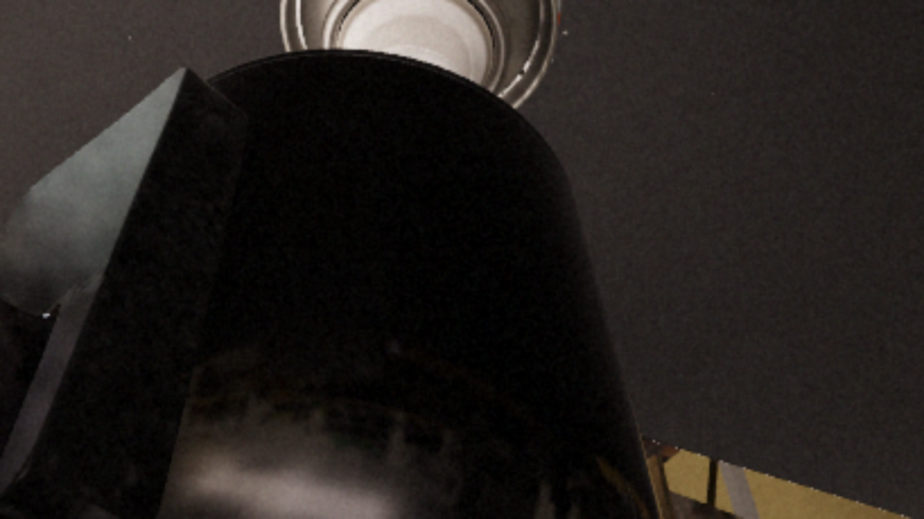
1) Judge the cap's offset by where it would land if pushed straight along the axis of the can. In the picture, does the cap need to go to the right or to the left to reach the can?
It needs to go to the right.

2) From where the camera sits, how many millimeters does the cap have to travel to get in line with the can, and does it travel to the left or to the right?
6 mm, to the right

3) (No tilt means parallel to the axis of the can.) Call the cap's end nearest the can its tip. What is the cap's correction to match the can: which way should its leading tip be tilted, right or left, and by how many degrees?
Right, 3 degrees
